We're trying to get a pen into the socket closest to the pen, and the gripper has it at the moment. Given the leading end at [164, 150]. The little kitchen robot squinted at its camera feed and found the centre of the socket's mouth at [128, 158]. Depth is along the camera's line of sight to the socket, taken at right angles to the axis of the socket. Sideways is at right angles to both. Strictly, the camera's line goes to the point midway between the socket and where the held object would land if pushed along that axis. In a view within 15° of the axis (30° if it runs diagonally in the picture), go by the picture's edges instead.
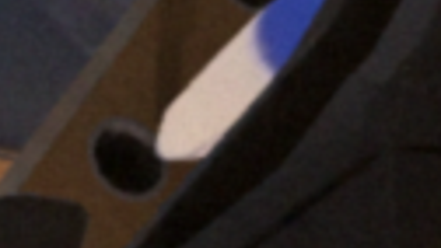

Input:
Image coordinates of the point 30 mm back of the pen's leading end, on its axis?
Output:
[274, 61]

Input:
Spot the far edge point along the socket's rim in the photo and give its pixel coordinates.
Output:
[151, 138]

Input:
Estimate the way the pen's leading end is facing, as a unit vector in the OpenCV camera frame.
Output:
[-0.45, 0.51, 0.73]

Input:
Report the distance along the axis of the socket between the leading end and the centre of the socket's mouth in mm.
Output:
1 mm

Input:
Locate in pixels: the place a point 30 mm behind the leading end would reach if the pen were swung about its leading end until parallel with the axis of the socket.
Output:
[273, 52]

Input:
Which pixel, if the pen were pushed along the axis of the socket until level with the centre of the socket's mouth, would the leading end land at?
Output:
[159, 154]

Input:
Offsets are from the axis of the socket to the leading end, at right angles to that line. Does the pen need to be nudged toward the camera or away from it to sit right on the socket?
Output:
Toward it

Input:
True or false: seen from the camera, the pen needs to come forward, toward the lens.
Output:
True

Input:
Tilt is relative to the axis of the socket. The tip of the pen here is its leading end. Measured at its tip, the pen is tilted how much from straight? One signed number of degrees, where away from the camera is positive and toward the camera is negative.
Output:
+2°

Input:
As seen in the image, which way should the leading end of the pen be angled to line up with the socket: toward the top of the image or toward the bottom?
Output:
bottom

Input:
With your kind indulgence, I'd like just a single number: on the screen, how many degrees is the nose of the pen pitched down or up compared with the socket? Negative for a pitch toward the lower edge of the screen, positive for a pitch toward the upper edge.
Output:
+2°
